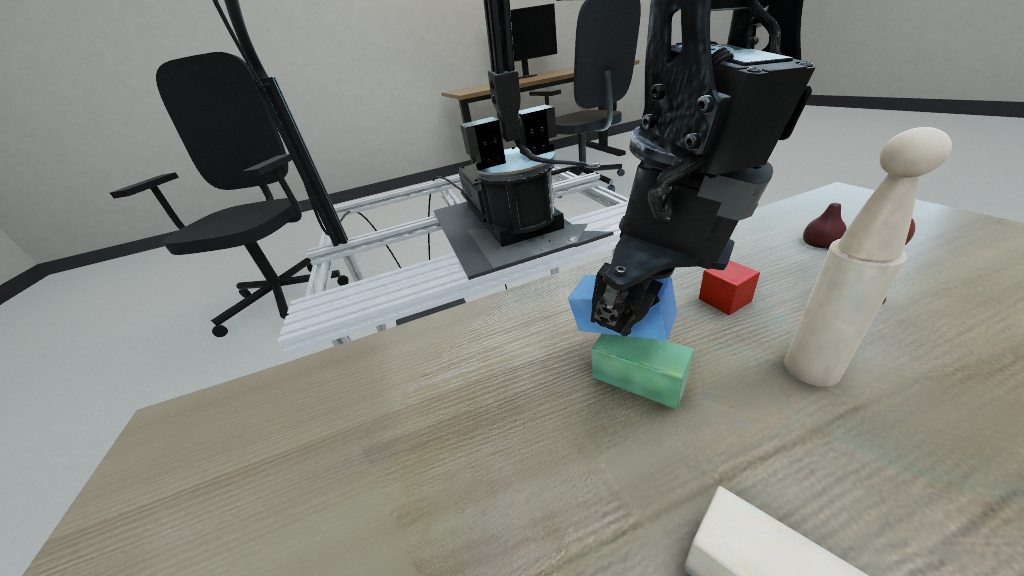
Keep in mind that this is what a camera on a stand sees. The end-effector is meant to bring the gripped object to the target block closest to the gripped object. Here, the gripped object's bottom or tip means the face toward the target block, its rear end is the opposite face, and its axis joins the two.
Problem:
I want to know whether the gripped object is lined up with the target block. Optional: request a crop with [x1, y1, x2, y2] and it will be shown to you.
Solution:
[530, 230, 740, 440]
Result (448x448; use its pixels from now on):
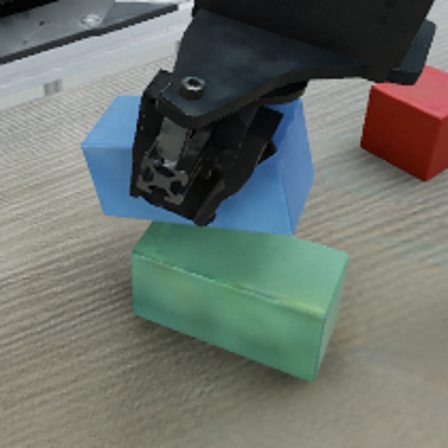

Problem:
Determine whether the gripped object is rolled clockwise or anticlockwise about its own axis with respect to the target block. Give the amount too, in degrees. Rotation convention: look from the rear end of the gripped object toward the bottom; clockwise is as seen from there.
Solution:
anticlockwise, 1.2 degrees

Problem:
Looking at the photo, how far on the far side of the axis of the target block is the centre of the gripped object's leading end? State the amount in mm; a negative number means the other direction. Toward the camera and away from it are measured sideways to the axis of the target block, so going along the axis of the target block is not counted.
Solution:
7.7

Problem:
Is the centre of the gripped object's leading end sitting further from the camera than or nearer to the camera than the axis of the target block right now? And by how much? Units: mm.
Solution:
further, 7.7 mm

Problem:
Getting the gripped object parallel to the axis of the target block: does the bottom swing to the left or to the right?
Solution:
left

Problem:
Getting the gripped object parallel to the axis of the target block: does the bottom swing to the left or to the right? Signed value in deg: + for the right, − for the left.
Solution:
-12.7
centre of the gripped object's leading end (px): [205, 197]
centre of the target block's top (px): [237, 251]
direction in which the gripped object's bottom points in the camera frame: [0.35, 0.82, 0.46]
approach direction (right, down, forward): [0.15, 0.82, 0.55]
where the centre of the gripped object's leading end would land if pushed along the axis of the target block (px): [204, 231]
